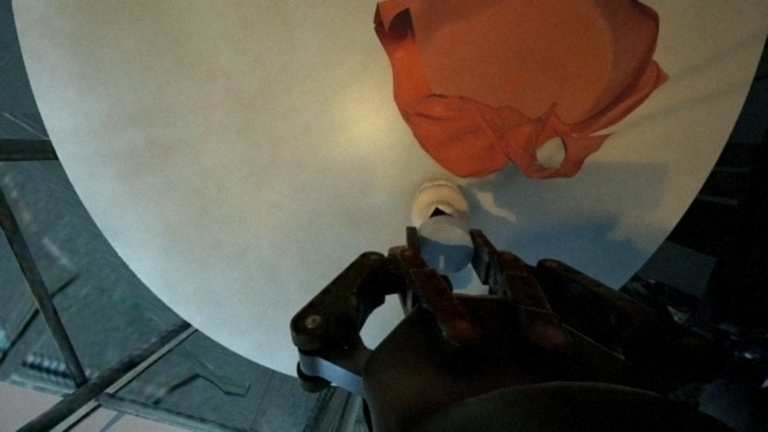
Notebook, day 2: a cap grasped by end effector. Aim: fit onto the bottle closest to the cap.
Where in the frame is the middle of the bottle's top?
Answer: [440, 222]

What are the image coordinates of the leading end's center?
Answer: [442, 239]

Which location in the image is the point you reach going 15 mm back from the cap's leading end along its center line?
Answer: [443, 251]

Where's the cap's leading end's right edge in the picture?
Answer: [470, 237]

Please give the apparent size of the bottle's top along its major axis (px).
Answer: 37 px

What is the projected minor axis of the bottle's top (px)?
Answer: 34 px

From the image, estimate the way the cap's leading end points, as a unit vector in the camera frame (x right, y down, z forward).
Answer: [0.16, -0.41, 0.90]

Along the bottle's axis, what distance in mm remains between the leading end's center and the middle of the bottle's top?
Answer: Unclear at this size: roughly 27 to 49 mm. A closer look would settle it.

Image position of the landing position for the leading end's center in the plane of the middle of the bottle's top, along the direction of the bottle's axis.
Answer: [440, 225]

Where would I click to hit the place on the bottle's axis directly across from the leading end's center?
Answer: [441, 236]

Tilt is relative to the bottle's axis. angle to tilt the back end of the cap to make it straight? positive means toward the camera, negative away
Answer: +8°

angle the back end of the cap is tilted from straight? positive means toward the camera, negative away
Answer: -8°
